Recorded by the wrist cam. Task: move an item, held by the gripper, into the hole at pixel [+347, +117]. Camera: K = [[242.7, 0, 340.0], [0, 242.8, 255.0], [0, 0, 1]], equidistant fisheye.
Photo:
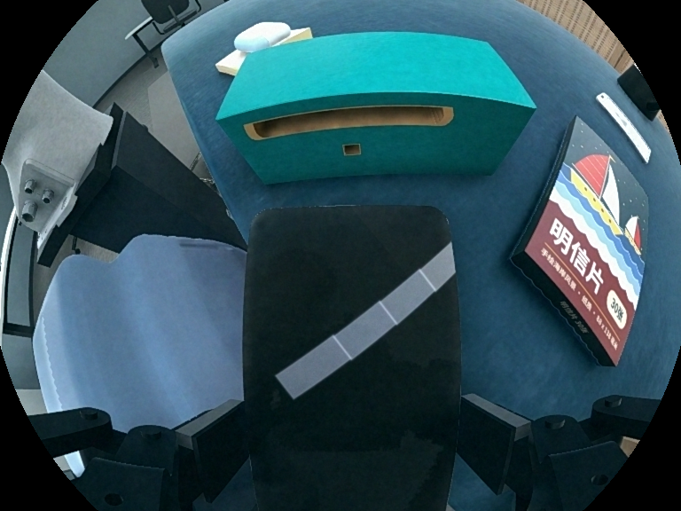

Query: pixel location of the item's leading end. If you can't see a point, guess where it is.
[349, 208]

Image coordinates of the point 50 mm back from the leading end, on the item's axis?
[352, 349]

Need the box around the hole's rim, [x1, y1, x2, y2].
[251, 107, 446, 138]

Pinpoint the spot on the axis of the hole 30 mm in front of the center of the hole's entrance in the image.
[348, 181]

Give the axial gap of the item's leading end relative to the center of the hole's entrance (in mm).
32 mm

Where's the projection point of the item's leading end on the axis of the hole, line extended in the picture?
[349, 187]

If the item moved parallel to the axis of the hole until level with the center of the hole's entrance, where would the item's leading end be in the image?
[348, 142]

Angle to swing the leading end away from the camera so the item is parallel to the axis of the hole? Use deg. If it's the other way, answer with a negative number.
-1

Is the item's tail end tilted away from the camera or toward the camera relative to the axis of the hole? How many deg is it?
Toward, 1°

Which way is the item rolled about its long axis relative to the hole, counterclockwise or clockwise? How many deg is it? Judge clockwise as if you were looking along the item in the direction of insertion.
Clockwise, 6°

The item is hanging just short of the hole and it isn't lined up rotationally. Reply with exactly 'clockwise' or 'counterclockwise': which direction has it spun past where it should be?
clockwise

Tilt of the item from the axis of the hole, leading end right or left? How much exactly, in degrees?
0°

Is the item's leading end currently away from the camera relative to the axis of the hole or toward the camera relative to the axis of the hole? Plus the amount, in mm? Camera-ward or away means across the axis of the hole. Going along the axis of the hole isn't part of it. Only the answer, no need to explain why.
Away, 15 mm
